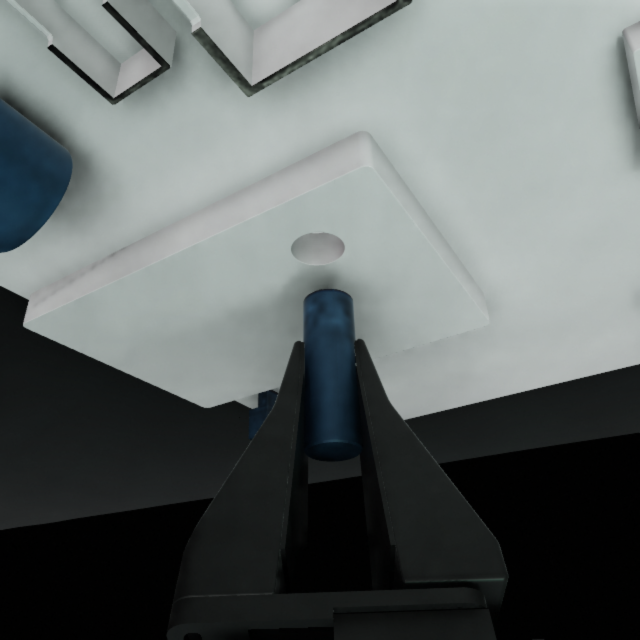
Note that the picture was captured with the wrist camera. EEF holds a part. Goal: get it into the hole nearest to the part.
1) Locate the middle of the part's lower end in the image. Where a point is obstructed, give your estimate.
(328, 302)
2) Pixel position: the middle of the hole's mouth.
(317, 249)
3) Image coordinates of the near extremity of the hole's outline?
(317, 232)
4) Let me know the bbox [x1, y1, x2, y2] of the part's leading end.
[303, 287, 353, 316]
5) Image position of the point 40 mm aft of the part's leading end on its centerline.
(332, 419)
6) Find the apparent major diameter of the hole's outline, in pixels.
53 px
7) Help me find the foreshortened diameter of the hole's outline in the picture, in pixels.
32 px
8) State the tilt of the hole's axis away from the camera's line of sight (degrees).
53°
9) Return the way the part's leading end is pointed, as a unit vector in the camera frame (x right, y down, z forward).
[-0.02, -0.84, 0.54]
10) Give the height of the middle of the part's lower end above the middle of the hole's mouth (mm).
15.6 mm
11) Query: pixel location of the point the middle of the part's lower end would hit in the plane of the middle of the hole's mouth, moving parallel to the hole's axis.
(326, 262)
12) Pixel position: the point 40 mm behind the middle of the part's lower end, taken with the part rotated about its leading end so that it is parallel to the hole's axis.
(333, 421)
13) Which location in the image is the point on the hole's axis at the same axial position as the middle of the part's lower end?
(319, 290)
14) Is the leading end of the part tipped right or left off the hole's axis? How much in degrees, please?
Right, 1°
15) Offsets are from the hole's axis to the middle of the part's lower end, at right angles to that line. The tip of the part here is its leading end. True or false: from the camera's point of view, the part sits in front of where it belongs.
False
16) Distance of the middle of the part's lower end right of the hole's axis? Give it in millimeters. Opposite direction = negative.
2.5
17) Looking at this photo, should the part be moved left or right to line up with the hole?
It should be moved left.
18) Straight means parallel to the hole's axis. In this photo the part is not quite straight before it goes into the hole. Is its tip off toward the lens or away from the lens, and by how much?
Away from the lens, 3°
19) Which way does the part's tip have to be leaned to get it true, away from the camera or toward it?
Toward
